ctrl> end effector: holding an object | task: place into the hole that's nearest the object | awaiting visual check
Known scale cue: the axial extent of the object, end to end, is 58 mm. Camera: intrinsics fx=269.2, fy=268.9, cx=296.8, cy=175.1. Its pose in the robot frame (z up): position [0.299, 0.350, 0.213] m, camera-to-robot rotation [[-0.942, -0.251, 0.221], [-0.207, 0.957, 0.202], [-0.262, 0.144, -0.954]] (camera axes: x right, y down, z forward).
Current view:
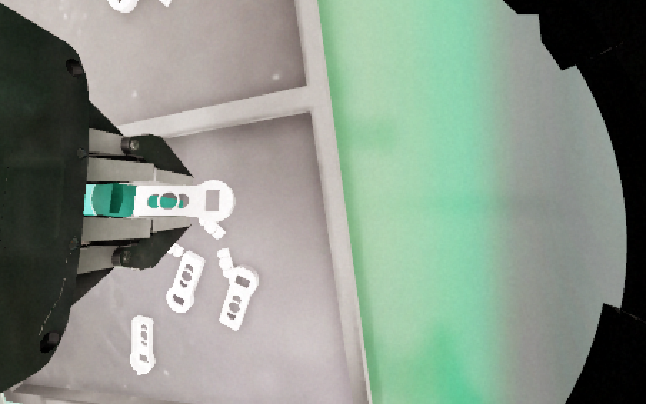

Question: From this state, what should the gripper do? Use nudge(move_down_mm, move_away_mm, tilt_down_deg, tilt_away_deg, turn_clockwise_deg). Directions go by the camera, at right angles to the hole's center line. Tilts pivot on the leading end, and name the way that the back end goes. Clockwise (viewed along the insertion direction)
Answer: nudge(-2.2, 3.6, 0, -15, 0)

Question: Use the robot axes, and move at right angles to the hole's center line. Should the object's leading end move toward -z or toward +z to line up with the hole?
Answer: -z

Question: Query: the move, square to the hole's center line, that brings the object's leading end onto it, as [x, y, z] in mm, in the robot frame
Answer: [0.4, -1.3, -4.0]

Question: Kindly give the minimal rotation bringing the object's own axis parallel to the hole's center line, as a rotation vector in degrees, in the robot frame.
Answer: [-4, 14, 3]

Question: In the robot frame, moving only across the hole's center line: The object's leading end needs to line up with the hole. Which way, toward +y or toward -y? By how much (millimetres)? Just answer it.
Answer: -y, 1.3 mm
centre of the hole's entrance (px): (117, 197)
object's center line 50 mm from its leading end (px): (221, 201)
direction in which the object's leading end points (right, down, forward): [-1.00, 0.00, 0.02]
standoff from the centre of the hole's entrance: 20.7 mm
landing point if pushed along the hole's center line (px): (111, 201)
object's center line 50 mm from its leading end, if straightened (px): (211, 201)
